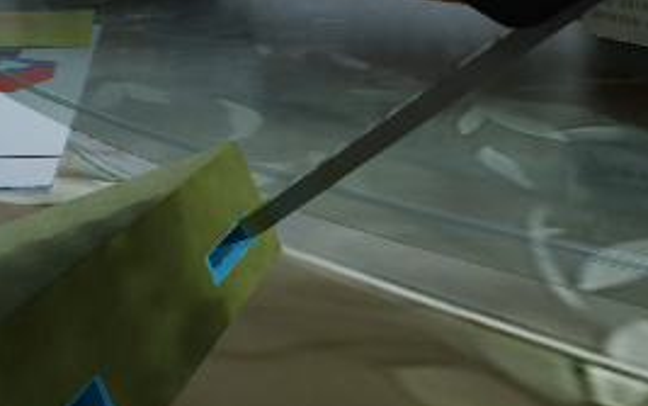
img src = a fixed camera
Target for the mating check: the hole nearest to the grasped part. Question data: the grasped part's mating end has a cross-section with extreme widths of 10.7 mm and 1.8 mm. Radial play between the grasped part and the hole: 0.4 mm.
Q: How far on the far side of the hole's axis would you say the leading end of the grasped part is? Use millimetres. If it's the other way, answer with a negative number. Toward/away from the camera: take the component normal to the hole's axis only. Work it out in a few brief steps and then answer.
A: Leading end at [248, 225], hole at [233, 245]
Gap along the axis ≈ 5.6 mm
Pushed straight in, it lands at [198, 241]
Its miss has a component of 32.6 px closer to the camera
Scale that way ≈ 4.77 px/mm
Offset = 32.6 / 4.77 = 6.8 mm
Answer: -6.8
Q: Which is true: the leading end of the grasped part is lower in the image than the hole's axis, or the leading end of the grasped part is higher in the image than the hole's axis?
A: Higher
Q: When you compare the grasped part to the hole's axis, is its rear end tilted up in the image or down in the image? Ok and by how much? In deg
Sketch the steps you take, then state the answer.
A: Leading end at [248, 225]
20 mm back along its center line: [426, 102]
If it were straight, that would be at [460, 159]
The difference has a component of 64.2 px up in the image
At about 12.51 px/mm, that's 64.2 / 12.51 = 5.1 mm
Its rear end leans asin(5.1 / 20) = 15° that way, so its leading end points down in the image
Answer: Up, 15°
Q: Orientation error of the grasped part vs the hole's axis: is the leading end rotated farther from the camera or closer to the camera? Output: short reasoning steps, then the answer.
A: If it were straight, the grasped part would be seen about 65° from end-on
It's seen about 61° from end-on
Its rear end leans 65 - 61 = 4° closer to the camera, so its leading end points farther from the camera
Answer: Farther
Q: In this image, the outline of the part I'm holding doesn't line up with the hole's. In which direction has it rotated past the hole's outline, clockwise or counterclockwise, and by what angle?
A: Clockwise, 4°.
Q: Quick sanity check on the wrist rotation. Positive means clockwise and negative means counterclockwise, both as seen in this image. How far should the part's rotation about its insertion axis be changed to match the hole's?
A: -4°
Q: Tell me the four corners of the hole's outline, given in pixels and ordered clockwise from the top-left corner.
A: [246, 213], [256, 236], [218, 282], [207, 256]
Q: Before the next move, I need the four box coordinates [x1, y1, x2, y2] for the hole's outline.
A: [207, 213, 256, 282]
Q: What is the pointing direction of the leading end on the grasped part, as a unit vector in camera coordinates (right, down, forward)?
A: [-0.70, 0.59, 0.40]
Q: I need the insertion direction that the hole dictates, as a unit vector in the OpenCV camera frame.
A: [-0.84, 0.36, 0.40]
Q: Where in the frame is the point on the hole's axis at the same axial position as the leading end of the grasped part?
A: [281, 231]
